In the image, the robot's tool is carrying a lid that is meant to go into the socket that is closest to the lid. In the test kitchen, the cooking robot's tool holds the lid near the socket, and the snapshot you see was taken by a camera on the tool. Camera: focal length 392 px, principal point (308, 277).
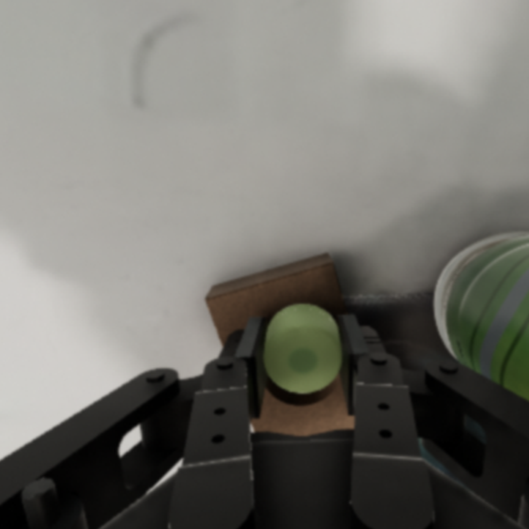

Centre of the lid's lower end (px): (302, 337)
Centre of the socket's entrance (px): (301, 370)
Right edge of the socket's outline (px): (341, 364)
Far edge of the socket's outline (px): (306, 405)
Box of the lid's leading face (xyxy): [266, 304, 338, 368]
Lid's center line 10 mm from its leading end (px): (302, 349)
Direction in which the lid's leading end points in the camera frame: [-0.02, -0.32, 0.95]
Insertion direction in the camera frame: [-0.07, -0.25, 0.96]
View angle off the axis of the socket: 28 degrees
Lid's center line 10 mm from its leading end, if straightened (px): (304, 348)
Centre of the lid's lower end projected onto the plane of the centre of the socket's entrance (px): (301, 332)
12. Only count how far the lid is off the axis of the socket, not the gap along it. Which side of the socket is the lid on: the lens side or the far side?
the lens side
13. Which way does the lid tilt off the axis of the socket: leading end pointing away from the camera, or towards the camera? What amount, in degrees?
4 degrees towards
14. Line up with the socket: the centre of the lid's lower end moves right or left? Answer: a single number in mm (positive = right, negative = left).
-2.1
